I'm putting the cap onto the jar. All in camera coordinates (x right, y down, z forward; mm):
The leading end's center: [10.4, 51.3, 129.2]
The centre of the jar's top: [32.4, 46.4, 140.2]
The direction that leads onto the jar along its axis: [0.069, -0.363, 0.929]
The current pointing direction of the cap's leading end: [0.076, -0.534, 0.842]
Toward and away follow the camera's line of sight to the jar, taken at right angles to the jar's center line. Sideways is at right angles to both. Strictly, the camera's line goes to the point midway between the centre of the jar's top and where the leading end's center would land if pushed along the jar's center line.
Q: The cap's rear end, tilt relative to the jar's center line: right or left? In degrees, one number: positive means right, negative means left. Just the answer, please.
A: -2
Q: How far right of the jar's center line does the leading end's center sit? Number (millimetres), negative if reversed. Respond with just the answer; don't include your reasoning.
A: -21
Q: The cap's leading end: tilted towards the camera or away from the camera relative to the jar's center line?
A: towards
